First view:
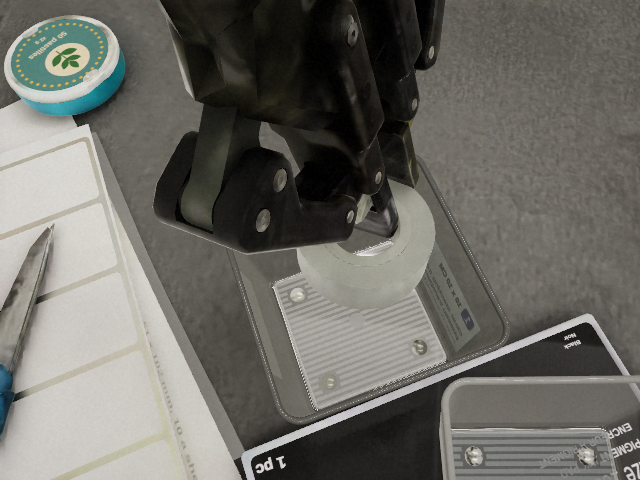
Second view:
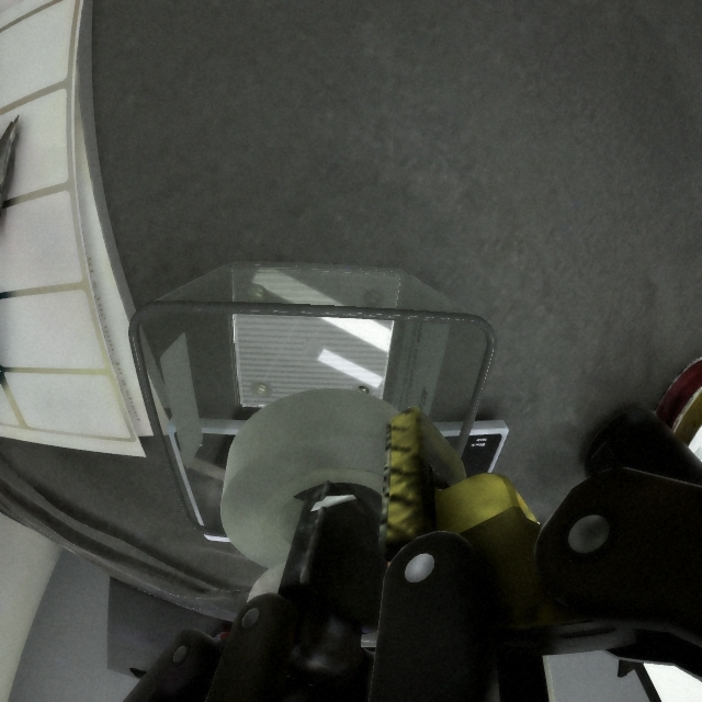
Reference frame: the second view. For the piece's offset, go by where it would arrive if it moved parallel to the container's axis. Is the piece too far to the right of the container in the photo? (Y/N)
Y
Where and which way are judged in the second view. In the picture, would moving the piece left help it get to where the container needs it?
Yes
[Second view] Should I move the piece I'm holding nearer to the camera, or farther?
I should move it farther.
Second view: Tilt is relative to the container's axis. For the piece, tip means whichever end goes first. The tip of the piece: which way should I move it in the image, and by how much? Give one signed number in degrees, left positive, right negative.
-5°
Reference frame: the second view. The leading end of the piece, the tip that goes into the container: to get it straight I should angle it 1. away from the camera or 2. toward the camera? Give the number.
2
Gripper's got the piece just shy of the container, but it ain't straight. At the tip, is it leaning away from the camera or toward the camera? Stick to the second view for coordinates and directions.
Away
